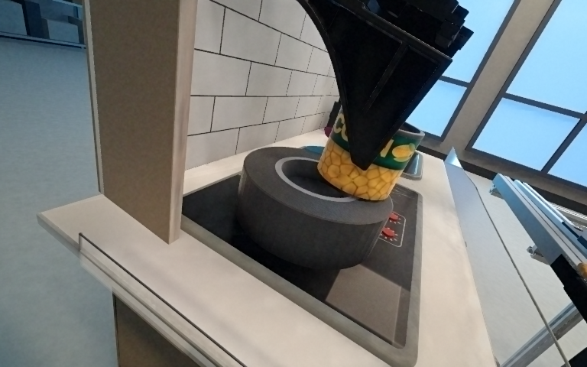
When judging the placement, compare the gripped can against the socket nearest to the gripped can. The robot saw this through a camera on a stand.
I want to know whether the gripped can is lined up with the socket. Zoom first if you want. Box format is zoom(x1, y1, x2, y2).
zoom(250, 60, 470, 280)
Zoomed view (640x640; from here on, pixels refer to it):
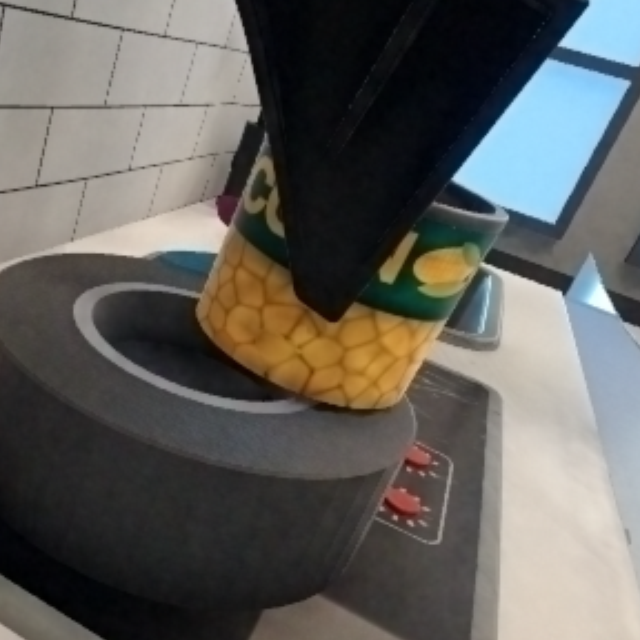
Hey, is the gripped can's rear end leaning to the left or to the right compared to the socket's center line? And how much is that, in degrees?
right, 3°
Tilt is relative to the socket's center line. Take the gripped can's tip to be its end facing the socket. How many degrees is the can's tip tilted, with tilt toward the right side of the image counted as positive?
-3°
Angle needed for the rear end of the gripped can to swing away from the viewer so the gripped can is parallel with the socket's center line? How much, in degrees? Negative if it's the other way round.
1
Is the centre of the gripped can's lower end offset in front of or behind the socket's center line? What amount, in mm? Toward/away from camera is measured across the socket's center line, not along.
behind, 12.8 mm
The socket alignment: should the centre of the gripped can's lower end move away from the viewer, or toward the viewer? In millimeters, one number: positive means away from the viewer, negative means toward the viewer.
-12.8
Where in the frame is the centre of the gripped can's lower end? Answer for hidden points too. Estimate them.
(298, 345)
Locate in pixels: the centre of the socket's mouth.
(201, 339)
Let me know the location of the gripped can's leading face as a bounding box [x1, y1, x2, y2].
[195, 293, 402, 410]
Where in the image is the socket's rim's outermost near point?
(176, 384)
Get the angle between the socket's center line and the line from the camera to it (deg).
68°
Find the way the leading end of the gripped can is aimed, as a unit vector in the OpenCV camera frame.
[-0.30, 0.84, 0.46]
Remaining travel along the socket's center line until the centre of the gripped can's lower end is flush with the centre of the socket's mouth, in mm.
3.6 mm
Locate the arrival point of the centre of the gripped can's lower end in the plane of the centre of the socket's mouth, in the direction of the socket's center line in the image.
(294, 356)
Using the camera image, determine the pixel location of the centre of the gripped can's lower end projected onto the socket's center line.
(205, 328)
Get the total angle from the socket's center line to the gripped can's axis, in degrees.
3°
